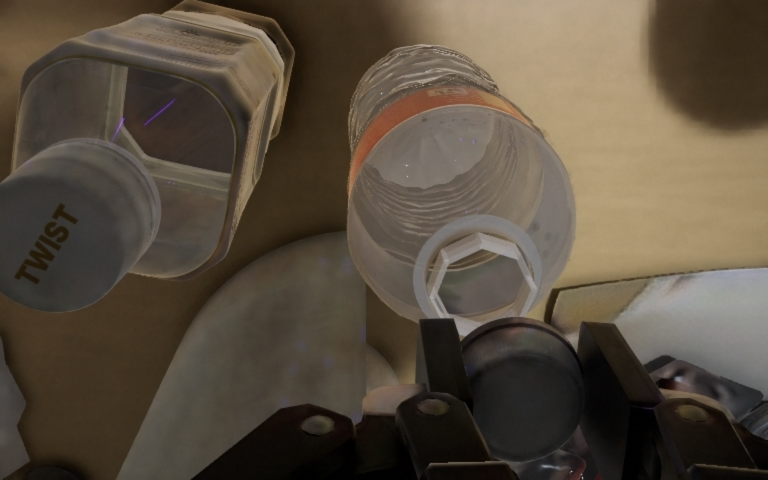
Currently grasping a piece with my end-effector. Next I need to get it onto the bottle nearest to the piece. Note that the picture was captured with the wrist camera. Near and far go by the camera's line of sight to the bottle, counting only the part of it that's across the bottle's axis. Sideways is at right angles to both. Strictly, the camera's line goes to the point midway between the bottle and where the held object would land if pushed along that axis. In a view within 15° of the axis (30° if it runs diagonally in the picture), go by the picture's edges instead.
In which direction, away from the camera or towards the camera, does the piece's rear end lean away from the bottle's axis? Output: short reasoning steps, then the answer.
Leading end at (512, 381)
10 mm back along its center line: (520, 405)
If it were straight, that would be at (521, 406)
The difference has a component of 1.9 px towards the camera
At about 4.23 px/mm, that's 1.9 / 4.23 = 0.4 mm
Its rear end leans asin(0.4 / 10) = 2° that way, so its leading end points away from the camera
=> Towards
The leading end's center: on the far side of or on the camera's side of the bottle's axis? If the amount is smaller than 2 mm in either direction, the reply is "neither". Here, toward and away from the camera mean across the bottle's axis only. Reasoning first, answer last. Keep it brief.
Leading end at (512, 381), bottle at (483, 293)
Gap along the axis ≈ 17.2 mm
Pushed straight on, it lands at (499, 343)
Its miss has a component of 52.7 px away from the camera
Scale that way ≈ 3.86 px/mm
Offset = 52.7 / 3.86 = 13.7 mm
=> Far side
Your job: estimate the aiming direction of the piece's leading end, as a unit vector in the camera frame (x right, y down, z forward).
[-0.01, -0.31, 0.95]
